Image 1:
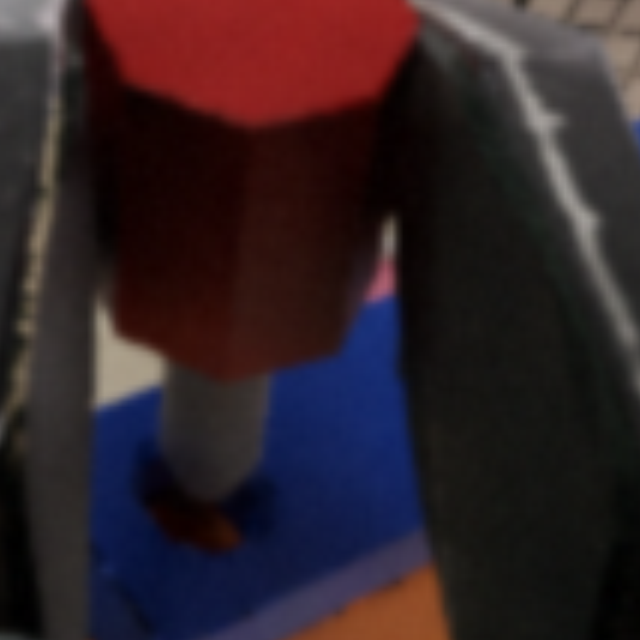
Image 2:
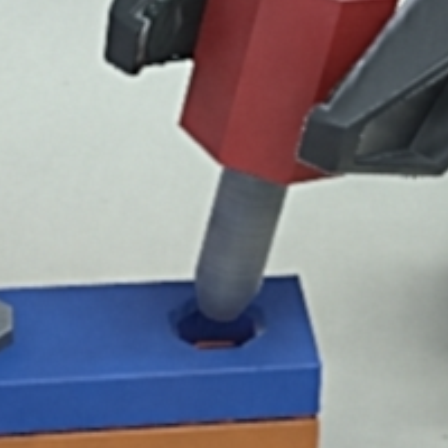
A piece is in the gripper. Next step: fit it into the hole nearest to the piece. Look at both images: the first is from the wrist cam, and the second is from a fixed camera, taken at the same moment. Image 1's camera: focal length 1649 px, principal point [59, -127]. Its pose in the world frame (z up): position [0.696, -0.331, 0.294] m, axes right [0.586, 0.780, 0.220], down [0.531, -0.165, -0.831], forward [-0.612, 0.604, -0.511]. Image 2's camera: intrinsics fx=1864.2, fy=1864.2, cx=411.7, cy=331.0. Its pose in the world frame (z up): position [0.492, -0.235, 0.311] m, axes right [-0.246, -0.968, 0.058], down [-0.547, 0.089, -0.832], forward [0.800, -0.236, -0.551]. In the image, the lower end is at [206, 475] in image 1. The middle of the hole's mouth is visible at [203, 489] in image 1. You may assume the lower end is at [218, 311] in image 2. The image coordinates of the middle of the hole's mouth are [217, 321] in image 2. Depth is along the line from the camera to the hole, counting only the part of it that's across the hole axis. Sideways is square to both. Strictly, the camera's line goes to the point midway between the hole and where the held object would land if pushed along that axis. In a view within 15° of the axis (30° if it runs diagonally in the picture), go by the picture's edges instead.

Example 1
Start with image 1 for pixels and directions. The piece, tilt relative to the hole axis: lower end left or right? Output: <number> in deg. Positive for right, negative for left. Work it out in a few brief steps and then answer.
Lower end at [206, 475]
30 mm back along its center line: [237, 163]
If it were straight, that would be at [339, 148]
The difference has a component of 87.8 px left
At about 17.25 px/mm, that's 87.8 / 17.25 = 5.1 mm
Its top leans asin(5.1 / 30) = 10° that way, so its lower end points right
Final answer: 10
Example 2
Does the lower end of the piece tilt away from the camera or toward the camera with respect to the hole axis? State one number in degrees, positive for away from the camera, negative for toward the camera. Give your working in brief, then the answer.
Lower end at [206, 475]
30 mm back along its center line: [237, 163]
If it were straight, that would be at [339, 148]
The difference has a component of 45.3 px toward the camera
At about 10.41 px/mm, that's 45.3 / 10.41 = 4.4 mm
Its top leans asin(4.4 / 30) = 8° that way, so its lower end points away from the camera
Final answer: 8
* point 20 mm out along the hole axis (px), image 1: [287, 284]
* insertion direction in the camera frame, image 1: [-0.22, 0.83, 0.51]
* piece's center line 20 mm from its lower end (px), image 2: [263, 150]
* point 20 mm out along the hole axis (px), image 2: [217, 153]
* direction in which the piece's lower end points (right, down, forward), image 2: [-0.28, 0.79, 0.54]
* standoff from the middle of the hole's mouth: 1.4 mm
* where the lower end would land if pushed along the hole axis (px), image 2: [218, 322]
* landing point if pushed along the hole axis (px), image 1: [201, 489]
